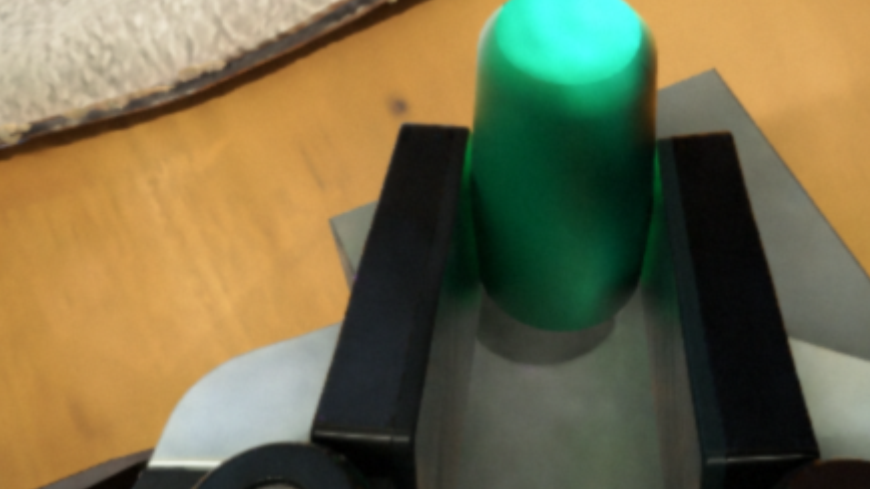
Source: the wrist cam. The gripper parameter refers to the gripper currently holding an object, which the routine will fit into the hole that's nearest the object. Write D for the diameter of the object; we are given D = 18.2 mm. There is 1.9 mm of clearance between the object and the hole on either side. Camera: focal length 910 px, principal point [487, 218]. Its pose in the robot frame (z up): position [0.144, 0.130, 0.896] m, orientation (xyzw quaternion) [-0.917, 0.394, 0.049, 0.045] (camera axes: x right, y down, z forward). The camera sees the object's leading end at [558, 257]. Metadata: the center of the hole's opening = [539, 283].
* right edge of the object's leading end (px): [641, 269]

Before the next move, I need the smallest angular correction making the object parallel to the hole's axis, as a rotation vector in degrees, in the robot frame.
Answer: [3, -3, -1]

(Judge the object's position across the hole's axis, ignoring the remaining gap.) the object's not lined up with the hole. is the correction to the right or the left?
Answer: to the left

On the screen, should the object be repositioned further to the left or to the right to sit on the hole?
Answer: It should be repositioned further to the left.

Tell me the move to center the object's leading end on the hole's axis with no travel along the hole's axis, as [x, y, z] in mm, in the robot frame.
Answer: [2.4, 3.9, -2.1]
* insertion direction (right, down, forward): [-0.01, 0.49, 0.87]
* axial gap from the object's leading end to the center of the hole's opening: 17.3 mm
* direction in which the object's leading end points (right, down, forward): [0.00, 0.55, 0.83]

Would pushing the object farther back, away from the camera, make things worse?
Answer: No

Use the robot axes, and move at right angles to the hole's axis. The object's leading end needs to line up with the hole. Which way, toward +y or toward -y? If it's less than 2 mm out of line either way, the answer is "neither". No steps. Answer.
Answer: +y

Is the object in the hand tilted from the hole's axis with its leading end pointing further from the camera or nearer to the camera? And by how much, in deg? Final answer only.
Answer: 4 degrees nearer

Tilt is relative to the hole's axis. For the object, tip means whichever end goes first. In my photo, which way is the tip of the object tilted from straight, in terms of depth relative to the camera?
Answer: Toward the camera

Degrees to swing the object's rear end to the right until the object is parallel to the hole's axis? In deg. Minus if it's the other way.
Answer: 1

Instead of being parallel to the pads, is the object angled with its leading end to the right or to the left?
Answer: left
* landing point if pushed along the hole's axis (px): [547, 319]
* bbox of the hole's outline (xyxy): [452, 209, 626, 365]
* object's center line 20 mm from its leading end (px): [572, 140]
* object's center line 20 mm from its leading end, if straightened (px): [576, 155]
